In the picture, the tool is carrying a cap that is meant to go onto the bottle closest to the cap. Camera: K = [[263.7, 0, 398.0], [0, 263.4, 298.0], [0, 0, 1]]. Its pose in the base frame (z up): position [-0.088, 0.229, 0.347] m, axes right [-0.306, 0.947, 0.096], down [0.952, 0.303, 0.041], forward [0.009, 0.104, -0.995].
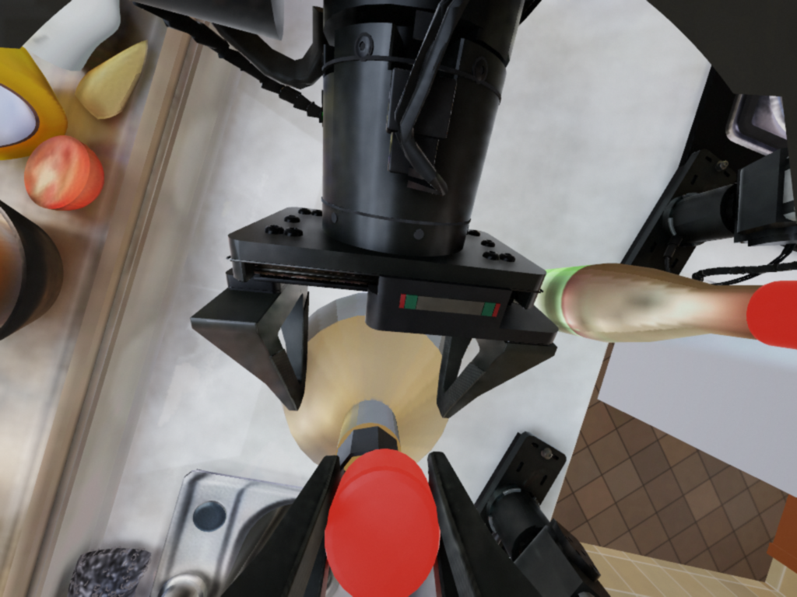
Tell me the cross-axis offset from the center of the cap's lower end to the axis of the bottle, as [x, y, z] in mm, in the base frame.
[1.3, -5.2, 0.0]

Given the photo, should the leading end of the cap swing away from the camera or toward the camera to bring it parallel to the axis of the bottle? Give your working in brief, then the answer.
Leading end at [383, 498]
20 mm back along its center line: [382, 535]
If it were straight, that would be at [386, 558]
The difference has a component of 19.9 px toward the camera
At about 3.59 px/mm, that's 19.9 / 3.59 = 5.5 mm
Its rear end leans asin(5.5 / 20) = 16° that way, so its leading end points away from the camera
So: toward

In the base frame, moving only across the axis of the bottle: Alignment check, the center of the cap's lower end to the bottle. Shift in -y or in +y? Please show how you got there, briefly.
Move right ≈ -5.4 mm, along [-0.32, 0.95, 0.00]
Move away from the camera ≈ -0.4 mm, along [0.95, 0.32, 0.00]
y: -5.4 × 0.95 + -0.4 × 0.32 = -5.3 mm
So: -y

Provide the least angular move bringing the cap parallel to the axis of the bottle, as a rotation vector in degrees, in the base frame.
[-8, 14, 0]

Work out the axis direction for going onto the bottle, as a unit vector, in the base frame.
[0.00, 0.00, -1.00]

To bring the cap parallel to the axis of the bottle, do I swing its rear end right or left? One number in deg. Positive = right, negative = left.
3

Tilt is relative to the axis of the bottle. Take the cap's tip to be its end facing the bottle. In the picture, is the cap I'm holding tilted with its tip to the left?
No

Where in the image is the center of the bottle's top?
[368, 483]

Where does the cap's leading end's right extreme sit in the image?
[429, 495]

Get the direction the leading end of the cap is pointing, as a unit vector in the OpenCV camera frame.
[-0.04, 0.24, 0.97]

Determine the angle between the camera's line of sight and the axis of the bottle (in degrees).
37

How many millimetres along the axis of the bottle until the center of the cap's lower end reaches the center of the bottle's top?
6.7 mm

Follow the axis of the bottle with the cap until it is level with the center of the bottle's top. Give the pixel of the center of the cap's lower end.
[382, 483]

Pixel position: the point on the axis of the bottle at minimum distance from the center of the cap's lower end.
[367, 498]

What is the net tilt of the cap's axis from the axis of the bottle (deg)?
16
